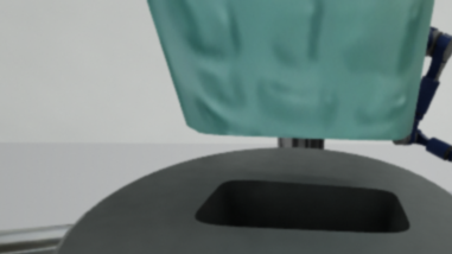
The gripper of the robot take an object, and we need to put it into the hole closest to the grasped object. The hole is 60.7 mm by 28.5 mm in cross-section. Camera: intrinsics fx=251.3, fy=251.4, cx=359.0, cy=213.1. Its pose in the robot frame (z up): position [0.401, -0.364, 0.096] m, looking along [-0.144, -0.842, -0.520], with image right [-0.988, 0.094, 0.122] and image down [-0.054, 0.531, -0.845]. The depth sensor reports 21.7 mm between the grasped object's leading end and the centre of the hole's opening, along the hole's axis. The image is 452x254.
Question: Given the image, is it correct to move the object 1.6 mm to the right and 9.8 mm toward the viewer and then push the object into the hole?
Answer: No. Tilt the object's rear end 4° to the right and 2° away from the viewer, pivoting on its lower end. Then make that move, and guide it straight in.
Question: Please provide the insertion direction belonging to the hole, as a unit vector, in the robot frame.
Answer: [0.00, 0.00, -1.00]
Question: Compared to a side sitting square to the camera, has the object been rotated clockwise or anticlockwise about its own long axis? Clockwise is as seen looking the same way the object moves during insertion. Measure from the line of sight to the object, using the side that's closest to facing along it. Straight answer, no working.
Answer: clockwise
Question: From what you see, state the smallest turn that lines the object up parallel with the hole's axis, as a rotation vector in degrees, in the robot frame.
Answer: [2, -4, 0]
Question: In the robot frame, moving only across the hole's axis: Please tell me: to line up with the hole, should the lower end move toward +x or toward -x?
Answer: -x
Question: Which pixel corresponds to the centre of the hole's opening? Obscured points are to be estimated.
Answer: (311, 203)
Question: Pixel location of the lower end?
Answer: (307, 125)
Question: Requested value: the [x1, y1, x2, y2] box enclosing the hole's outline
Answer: [185, 177, 415, 235]
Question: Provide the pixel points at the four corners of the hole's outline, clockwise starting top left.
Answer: (225, 177), (394, 190), (415, 235), (185, 224)
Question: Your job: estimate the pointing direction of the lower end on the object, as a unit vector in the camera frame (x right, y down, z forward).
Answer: [-0.06, 0.82, 0.56]
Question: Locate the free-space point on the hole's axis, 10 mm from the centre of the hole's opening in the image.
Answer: (312, 174)
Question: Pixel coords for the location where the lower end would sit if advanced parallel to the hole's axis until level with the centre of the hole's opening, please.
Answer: (306, 189)
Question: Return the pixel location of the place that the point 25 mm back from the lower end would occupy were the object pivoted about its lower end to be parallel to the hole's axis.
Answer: (309, 23)
